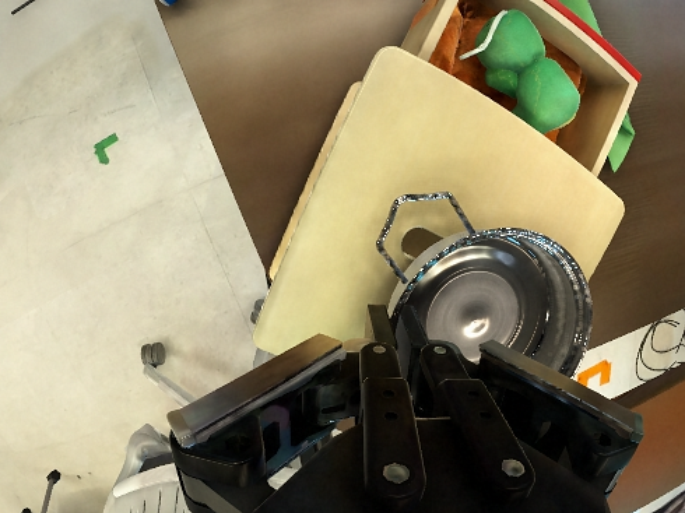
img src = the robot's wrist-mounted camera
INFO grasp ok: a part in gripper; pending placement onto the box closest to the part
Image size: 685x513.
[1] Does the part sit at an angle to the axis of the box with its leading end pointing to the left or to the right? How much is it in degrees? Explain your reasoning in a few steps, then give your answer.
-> Leading end at [473, 318]
20 mm back along its center line: [489, 336]
If it were straight, that would be at [488, 338]
The difference has a component of 0.4 px to the right
At about 2.0 px/mm, that's 0.4 / 2.0 = 0.2 mm
Its tail end leans asin(0.2 / 20) = 1° that way, so its leading end points to the left
Final answer: 1 degree left
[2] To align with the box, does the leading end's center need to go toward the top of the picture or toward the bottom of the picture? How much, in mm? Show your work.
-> Leading end at [473, 318], box at [457, 267]
Gap along the axis ≈ 2.7 mm
Pushed straight on, it lands at [471, 316]
Its miss has a component of 49.2 px toward the bottom of the picture
Scale that way ≈ 1.99 px/mm
Offset = 49.2 / 1.99 = 24.7 mm
Final answer: 24.7 mm up
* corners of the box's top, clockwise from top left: [384, 39], [629, 206], [488, 430], [247, 345]
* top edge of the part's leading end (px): [484, 231]
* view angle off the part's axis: 32 degrees
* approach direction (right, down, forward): [-0.01, -0.46, 0.89]
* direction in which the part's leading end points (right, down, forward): [-0.02, -0.42, 0.91]
